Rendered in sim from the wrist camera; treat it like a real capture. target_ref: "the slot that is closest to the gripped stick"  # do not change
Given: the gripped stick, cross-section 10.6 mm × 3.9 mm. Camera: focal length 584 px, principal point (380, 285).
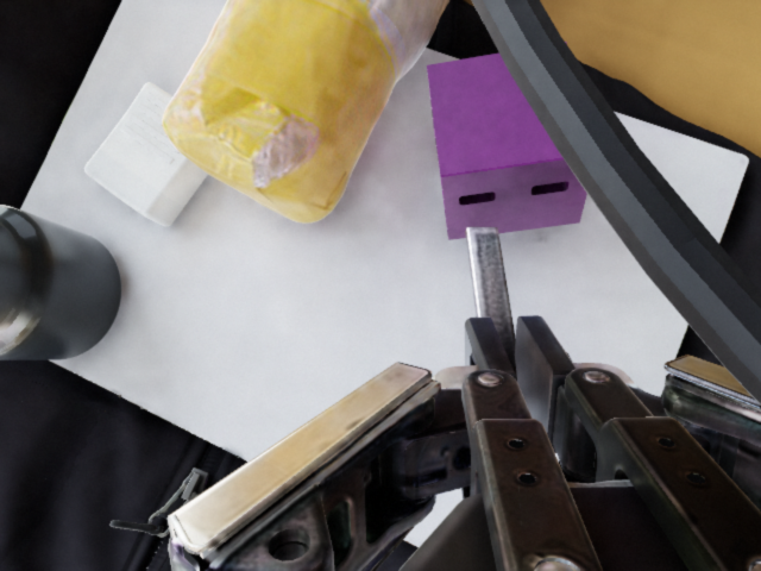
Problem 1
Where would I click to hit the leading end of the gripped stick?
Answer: (481, 228)
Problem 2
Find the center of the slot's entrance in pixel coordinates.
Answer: (477, 198)
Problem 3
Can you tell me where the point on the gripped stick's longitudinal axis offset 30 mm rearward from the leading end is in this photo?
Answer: (493, 311)
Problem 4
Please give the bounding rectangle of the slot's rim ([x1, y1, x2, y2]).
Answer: [458, 191, 495, 205]
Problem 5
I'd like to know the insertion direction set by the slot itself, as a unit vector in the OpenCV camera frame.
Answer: [-0.05, -0.89, 0.46]
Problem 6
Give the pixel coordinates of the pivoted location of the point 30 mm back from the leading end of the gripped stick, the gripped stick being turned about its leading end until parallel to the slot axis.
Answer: (494, 311)
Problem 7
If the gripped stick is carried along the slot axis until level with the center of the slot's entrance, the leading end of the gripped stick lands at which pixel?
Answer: (477, 202)
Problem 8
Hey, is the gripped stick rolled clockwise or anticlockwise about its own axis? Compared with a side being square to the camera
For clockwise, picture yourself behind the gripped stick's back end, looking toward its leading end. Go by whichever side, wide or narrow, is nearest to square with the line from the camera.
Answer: clockwise
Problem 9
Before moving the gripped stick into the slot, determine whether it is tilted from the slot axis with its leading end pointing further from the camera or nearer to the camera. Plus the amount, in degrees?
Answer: 0 deg
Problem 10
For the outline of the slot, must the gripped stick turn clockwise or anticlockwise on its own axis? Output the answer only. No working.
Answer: anticlockwise
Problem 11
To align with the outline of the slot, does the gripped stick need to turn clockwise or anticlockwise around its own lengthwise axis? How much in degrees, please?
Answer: anticlockwise, 13 deg
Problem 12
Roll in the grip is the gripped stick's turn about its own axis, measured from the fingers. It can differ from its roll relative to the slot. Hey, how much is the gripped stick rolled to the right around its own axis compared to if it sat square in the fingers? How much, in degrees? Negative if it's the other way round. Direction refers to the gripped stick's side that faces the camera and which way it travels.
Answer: 5
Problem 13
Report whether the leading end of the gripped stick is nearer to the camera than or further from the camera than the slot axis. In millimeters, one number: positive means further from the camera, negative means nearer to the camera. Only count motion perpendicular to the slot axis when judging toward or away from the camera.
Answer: 2
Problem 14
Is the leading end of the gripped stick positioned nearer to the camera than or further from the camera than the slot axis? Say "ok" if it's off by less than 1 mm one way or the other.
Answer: further
